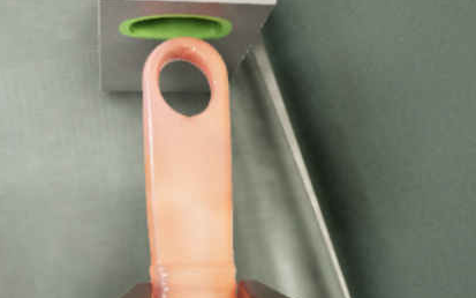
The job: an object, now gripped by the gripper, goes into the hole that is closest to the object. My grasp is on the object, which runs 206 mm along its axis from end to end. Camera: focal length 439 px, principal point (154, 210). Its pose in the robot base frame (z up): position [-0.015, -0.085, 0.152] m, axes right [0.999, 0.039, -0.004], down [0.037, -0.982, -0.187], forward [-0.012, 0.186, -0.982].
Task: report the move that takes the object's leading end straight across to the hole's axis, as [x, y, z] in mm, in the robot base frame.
[-2.1, -0.2, 3.6]
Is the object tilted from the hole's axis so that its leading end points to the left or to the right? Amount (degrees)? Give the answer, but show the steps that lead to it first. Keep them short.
Leading end at (183, 41)
50 mm back along its center line: (195, 211)
If it were straight, that would be at (193, 212)
The difference has a component of 2.1 px to the right
At about 3.8 px/mm, that's 2.1 / 3.8 = 0.6 mm
Its rear end leans asin(0.6 / 50) = 1° that way, so its leading end points to the left
Final answer: 1° left
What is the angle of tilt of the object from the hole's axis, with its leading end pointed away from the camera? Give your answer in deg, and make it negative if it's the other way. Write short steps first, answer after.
If it were straight, the object would be seen about 59° from end-on
It's seen about 56° from end-on
Its rear end leans 59 - 56 = 3° nearer to the camera, so its leading end points further from the camera
Final answer: +3
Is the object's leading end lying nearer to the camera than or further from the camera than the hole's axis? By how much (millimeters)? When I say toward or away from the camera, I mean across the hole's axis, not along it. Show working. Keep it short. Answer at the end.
Leading end at (183, 41), hole at (176, 27)
Gap along the axis ≈ 2.1 mm
Pushed straight in, it lands at (183, 35)
Its miss has a component of 7.7 px further from the camera
Scale that way ≈ 2.05 px/mm
Offset = 7.7 / 2.05 = 3.8 mm
Final answer: 3.8 mm further
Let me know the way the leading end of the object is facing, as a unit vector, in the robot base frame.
[-0.09, 1.00, -0.04]
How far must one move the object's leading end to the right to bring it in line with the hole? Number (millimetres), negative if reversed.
-1.8
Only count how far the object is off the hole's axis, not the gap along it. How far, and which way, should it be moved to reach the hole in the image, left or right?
1.8 mm left
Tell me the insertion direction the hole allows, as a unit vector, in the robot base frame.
[-0.08, 1.00, 0.00]
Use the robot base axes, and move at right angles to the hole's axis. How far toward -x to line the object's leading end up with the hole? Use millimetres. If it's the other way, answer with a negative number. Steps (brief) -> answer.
Move to the right ≈ -1.8 mm, along [0.99, 0.08, 0.09]
Move further from the camera ≈ -3.8 mm, along [0.09, 0.01, -1.00]
x: -1.8 × 0.99 + -3.8 × 0.09 = -2.1 mm
Final answer: +2.1
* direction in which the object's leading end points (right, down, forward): [-0.05, -0.97, 0.22]
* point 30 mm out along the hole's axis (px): (182, 129)
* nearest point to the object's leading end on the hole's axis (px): (176, 34)
